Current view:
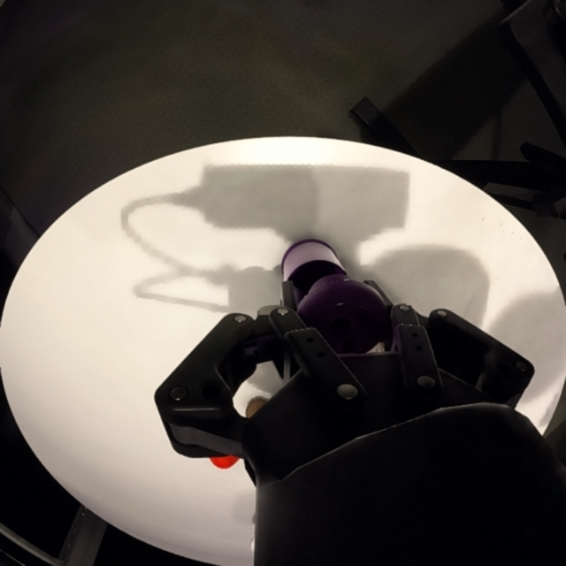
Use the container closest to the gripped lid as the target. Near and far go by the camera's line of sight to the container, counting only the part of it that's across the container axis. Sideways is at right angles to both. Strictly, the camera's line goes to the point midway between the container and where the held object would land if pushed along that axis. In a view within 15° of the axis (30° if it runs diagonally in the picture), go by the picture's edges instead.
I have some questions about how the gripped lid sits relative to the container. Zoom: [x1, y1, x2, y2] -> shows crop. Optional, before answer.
[230, 200, 390, 360]
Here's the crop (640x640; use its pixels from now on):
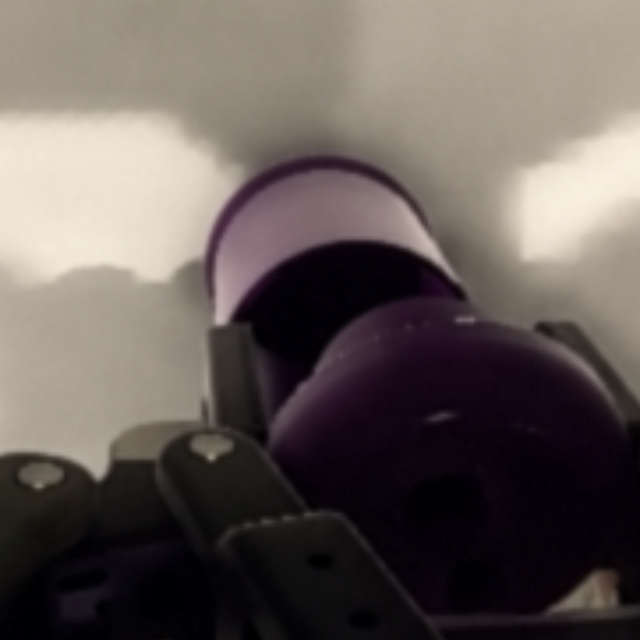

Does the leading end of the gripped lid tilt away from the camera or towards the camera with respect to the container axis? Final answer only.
Towards

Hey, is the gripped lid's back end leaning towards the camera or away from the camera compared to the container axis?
Away

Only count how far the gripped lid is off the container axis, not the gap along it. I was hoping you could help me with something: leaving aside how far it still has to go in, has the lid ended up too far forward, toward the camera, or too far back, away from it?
forward

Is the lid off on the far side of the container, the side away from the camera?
No

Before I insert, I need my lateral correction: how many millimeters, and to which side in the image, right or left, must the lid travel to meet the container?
8.0 mm, left

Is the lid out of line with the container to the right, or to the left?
right
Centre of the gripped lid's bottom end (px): [418, 388]
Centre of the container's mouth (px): [353, 369]
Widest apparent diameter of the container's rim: 250 px
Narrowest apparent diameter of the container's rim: 226 px
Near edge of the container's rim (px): [310, 257]
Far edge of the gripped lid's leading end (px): [445, 463]
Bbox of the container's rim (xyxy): [228, 250, 475, 480]
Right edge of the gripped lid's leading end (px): [520, 355]
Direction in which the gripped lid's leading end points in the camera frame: [-0.02, -0.55, 0.83]
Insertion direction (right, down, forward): [-0.01, -0.36, 0.93]
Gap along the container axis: 26.3 mm
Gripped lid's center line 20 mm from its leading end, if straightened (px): [446, 455]
